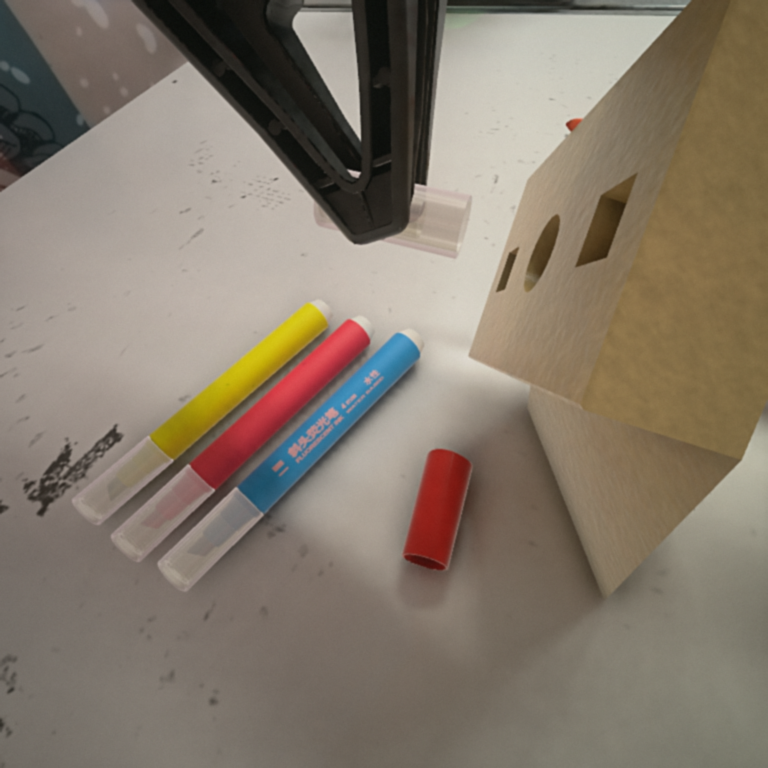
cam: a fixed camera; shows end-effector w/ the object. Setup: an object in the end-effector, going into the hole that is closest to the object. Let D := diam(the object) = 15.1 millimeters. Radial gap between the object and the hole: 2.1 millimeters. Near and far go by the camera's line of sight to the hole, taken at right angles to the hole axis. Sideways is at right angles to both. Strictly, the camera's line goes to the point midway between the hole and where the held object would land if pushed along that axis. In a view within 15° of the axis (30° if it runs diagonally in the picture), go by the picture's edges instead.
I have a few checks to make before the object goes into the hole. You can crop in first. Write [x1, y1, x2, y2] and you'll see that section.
[300, 100, 560, 360]
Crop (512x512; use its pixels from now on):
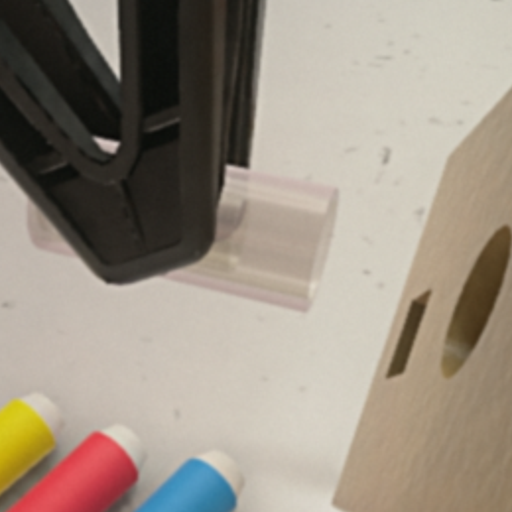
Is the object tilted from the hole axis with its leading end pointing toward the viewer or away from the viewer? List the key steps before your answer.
If it were straight, the object would be seen about 86° from end-on
It's seen about 96° from end-on
Its back end leans 96 - 86 = 10° away from the viewer, so its leading end points toward the viewer
Answer: Toward
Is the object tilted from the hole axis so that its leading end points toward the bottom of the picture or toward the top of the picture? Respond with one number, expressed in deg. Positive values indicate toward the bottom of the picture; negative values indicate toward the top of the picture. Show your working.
Leading end at (322, 251)
10 mm back along its center line: (244, 234)
If it were straight, that would be at (245, 226)
The difference has a component of 7.6 px toward the bottom of the picture
At about 8.55 px/mm, that's 7.6 / 8.55 = 0.9 mm
Its back end leans asin(0.9 / 10) = 5° that way, so its leading end points toward the top of the picture
Answer: -5
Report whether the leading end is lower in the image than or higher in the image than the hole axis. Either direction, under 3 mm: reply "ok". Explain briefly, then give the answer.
Leading end at (322, 251), hole at (474, 303)
Gap along the axis ≈ 20.2 mm
Pushed straight in, it lands at (478, 301)
Its miss has a component of 3.3 px toward the top of the picture
Scale that way ≈ 8.56 px/mm
Offset = 3.3 / 8.56 = 0.4 mm
Answer: ok
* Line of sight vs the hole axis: 77 deg
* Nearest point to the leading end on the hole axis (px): (320, 254)
